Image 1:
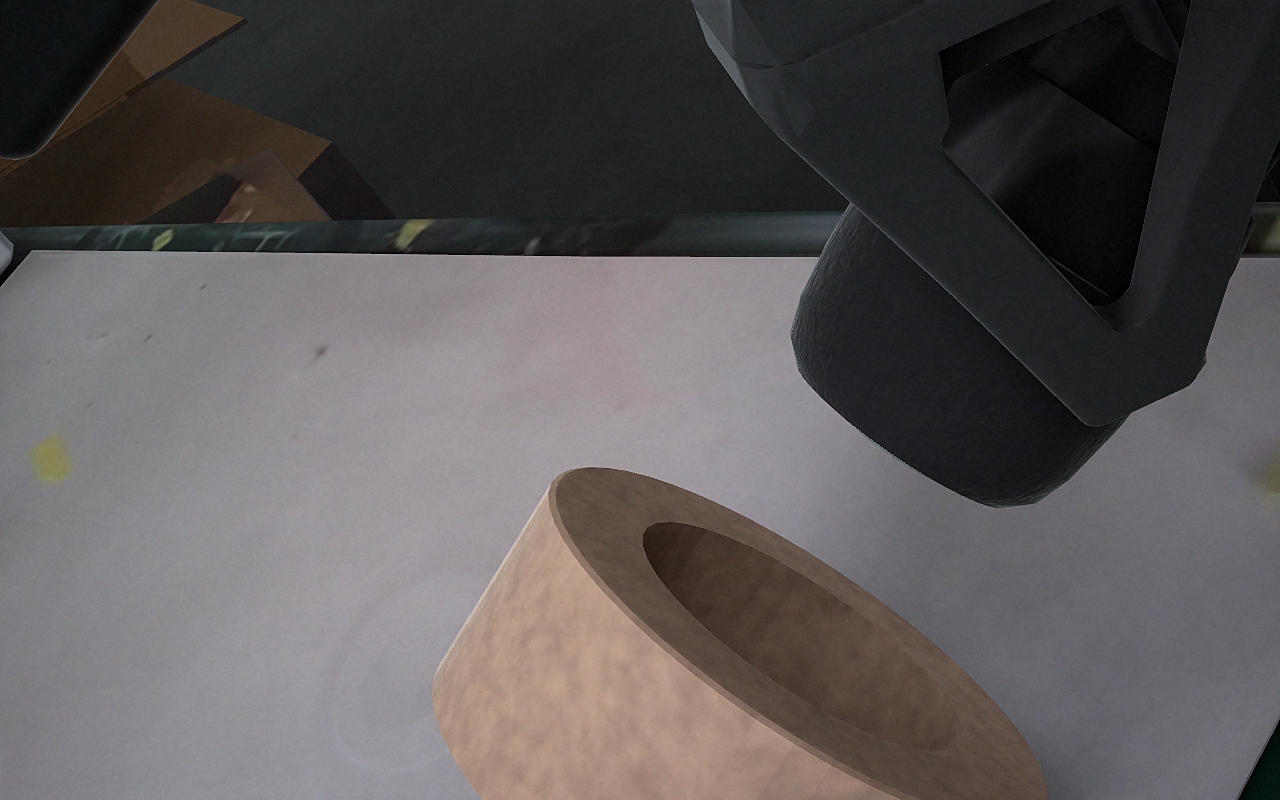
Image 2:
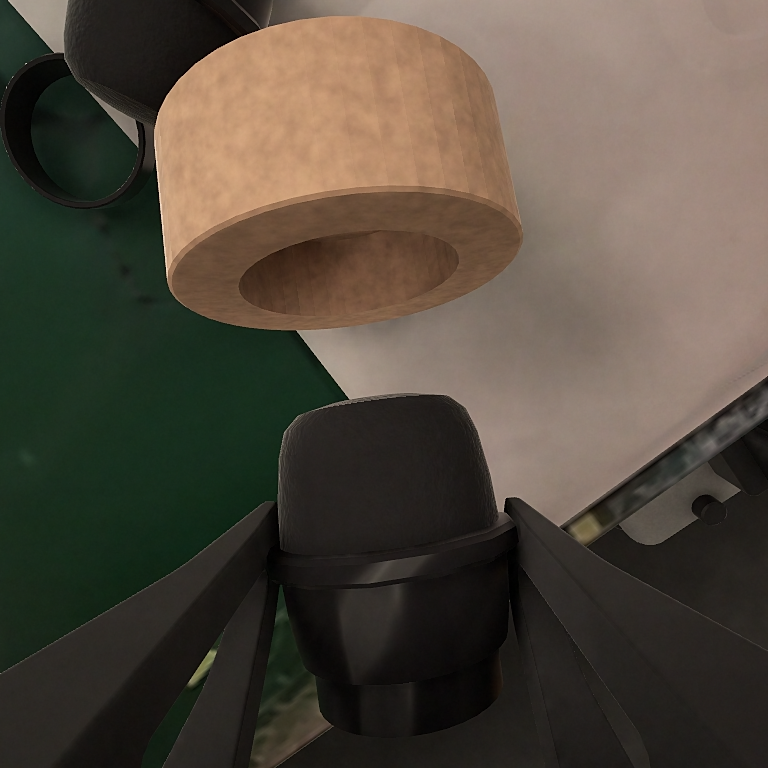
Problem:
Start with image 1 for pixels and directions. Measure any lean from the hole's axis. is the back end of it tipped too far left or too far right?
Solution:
right

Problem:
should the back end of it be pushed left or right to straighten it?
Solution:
left

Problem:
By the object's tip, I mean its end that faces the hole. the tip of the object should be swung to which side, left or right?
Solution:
right

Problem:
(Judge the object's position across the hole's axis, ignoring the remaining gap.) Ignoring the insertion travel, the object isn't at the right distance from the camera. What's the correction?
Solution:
Move it farther from the camera.

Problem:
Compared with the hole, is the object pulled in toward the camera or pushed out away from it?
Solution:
Pulled in

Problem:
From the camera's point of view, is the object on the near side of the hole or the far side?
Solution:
The near side.

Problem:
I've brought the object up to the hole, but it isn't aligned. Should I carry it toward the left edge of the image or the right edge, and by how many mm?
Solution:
The right edge, 4 mm
